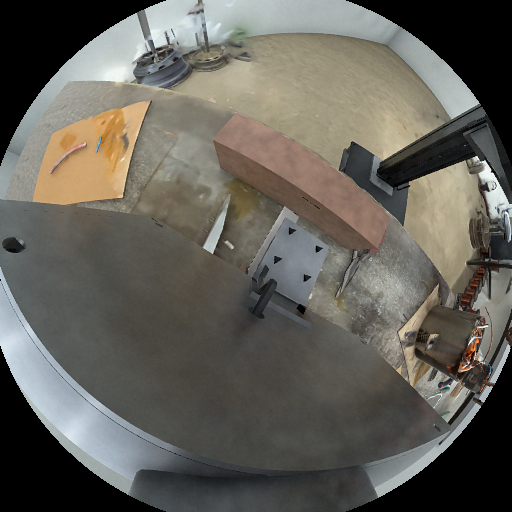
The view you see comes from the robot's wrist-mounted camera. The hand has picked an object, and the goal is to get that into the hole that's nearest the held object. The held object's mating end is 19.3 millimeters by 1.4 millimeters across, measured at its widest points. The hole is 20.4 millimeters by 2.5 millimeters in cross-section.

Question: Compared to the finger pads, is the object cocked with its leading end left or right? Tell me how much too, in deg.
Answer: Unclear from this view: somewhere between 35 deg left and 8 deg right. I'd look again from closer, or from another side.
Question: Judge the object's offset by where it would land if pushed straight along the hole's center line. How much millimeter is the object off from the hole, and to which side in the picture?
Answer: 12 mm to the left
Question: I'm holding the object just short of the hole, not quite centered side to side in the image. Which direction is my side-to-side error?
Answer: Leftward.
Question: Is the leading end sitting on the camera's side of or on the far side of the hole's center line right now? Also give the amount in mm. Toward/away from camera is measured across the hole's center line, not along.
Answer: Hard to tell from this view: probably between 0 mm and 11 mm to the far side. A closer look or another angle would help.
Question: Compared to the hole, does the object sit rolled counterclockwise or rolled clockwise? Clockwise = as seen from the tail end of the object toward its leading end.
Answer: clockwise
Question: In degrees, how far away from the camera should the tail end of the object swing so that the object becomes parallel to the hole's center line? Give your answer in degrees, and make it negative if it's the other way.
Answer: -2
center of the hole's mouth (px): [311, 203]
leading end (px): [291, 211]
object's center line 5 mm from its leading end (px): [289, 215]
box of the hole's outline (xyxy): [302, 196, 320, 209]
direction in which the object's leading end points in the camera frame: [0.52, -0.85, -0.02]
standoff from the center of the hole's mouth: 17 mm
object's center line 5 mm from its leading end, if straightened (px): [289, 215]
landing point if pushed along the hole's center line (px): [300, 197]
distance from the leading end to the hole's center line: 12 mm
